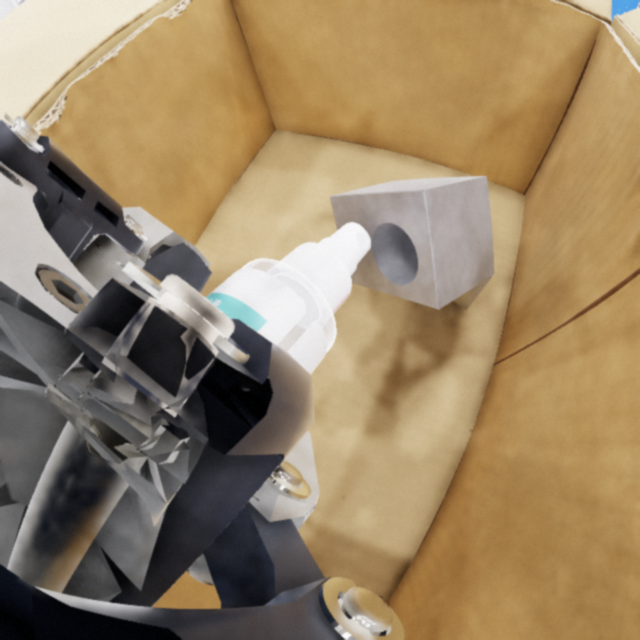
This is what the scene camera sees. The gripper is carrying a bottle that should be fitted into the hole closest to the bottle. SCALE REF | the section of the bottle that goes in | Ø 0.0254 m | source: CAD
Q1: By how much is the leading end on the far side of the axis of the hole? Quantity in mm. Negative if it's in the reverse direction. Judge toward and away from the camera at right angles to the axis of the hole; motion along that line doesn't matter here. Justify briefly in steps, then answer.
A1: Leading end at [357, 237], hole at [393, 254]
Gap along the axis ≈ 6.3 mm
Pushed straight in, it lands at [368, 233]
Its miss has a component of 15.6 px away from the camera
Scale that way ≈ 1.46 px/mm
Offset = 15.6 / 1.46 = 10.7 mm
Answer: 10.7
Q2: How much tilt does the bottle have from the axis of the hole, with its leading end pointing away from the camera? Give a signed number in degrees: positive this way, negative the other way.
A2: 15
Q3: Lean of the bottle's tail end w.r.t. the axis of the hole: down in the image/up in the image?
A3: down
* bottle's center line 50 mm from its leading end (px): [284, 310]
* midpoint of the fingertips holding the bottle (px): [222, 394]
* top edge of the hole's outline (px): [381, 223]
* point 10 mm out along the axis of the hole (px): [375, 262]
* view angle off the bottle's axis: 42°
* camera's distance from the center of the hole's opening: 13.4 cm
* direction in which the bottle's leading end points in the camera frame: [0.55, -0.64, 0.54]
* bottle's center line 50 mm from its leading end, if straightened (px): [248, 278]
